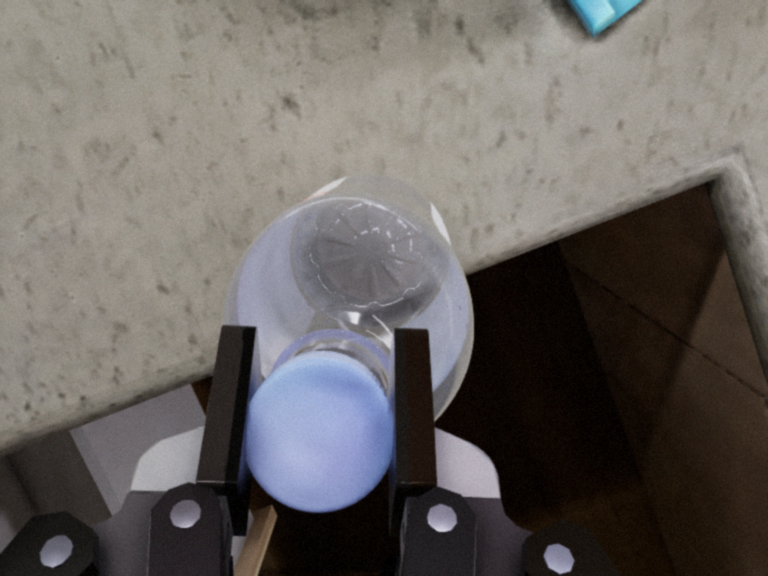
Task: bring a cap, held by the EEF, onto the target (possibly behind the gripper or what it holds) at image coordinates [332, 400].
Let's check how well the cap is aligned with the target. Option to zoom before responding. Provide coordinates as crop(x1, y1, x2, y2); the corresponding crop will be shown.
crop(250, 330, 470, 550)
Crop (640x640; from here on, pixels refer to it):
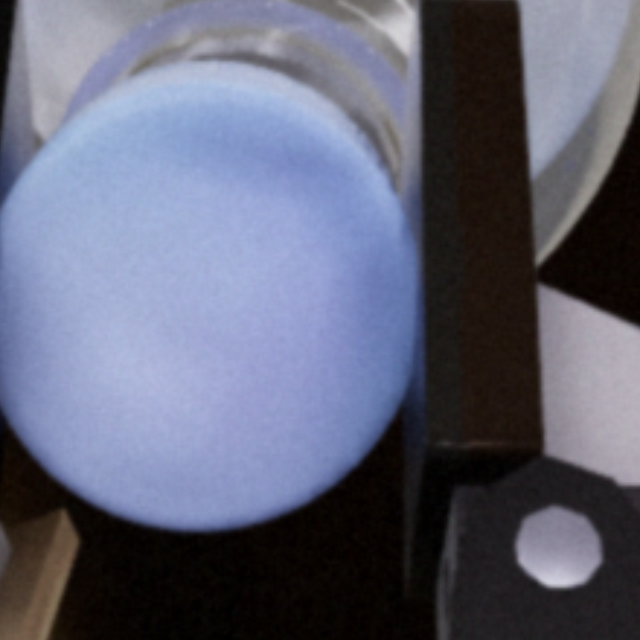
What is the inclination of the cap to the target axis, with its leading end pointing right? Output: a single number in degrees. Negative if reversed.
-1
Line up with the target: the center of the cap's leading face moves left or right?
right
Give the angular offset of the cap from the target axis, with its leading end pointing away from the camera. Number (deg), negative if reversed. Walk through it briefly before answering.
Leading end at (208, 263)
10 mm back along its center line: (203, 285)
If it were straight, that would be at (193, 317)
The difference has a component of 32.3 px closer to the camera
At about 13.42 px/mm, that's 32.3 / 13.42 = 2.4 mm
Its rear end leans asin(2.4 / 10) = 14° that way, so its leading end points farther from the camera
Final answer: 14
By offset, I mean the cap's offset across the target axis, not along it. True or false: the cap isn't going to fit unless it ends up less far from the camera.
True
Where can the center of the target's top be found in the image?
(238, 206)
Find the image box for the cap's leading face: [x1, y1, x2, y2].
[4, 60, 409, 468]
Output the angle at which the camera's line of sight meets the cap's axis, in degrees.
9 deg
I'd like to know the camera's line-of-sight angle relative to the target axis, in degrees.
21 deg
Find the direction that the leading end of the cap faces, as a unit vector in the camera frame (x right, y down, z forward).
[-0.06, 0.04, 1.00]
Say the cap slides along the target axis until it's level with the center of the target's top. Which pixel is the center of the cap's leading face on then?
(215, 234)
